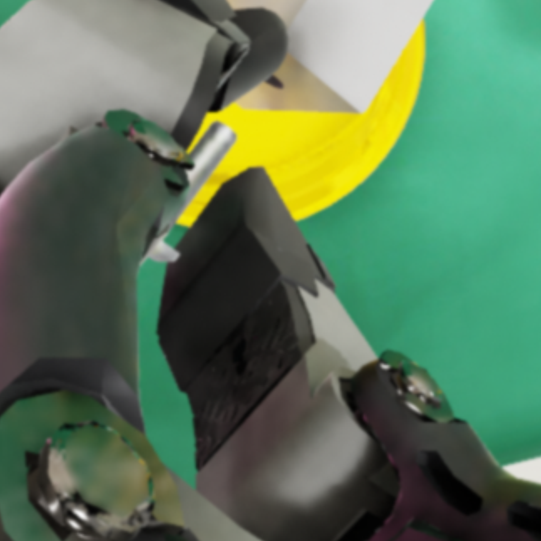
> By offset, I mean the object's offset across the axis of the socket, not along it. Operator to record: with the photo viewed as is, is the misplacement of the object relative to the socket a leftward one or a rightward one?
Leftward
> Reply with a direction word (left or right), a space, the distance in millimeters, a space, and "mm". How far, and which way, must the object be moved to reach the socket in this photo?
right 1.0 mm
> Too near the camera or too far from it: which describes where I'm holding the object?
Too near the camera.
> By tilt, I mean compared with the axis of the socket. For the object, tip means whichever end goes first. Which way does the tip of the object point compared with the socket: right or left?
Right
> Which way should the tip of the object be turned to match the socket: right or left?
Left
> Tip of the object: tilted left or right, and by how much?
Right by 4°
